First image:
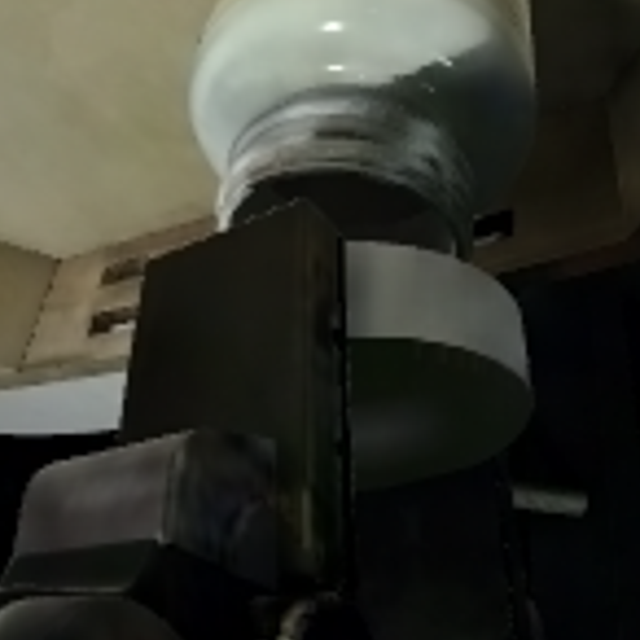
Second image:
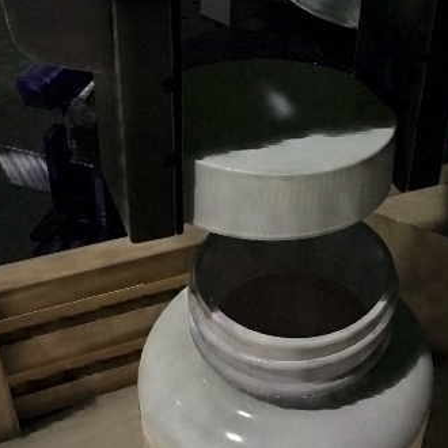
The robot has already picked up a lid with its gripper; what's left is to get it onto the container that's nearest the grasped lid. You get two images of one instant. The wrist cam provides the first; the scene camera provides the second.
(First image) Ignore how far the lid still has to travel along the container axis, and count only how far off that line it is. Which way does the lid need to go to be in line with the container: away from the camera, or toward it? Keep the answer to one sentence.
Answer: It needs to go away from the camera.
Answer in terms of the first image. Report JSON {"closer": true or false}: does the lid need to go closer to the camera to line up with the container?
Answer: {"closer": false}
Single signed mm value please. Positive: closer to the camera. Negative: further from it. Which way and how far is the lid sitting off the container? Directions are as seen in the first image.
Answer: 5
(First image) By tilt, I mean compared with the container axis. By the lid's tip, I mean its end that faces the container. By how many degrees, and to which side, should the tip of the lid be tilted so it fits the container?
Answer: 7° to the right
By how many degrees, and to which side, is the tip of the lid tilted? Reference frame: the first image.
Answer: 7° to the left
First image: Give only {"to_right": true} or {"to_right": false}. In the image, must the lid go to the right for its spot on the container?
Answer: {"to_right": false}
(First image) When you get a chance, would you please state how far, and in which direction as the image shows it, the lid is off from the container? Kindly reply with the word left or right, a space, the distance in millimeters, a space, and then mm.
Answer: right 3 mm
